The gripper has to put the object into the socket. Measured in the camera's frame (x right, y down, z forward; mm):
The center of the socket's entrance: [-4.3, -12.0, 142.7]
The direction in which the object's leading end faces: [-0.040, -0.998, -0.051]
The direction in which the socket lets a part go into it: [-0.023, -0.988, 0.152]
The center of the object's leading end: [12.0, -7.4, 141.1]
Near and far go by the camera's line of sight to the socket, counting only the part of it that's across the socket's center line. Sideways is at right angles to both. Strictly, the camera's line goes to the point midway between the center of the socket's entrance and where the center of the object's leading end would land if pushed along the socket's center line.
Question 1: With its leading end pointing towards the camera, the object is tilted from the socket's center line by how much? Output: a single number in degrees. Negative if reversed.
+12
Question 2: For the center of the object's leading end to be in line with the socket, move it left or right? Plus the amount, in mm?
left, 16.1 mm
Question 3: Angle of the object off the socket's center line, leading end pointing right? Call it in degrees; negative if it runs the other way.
-1
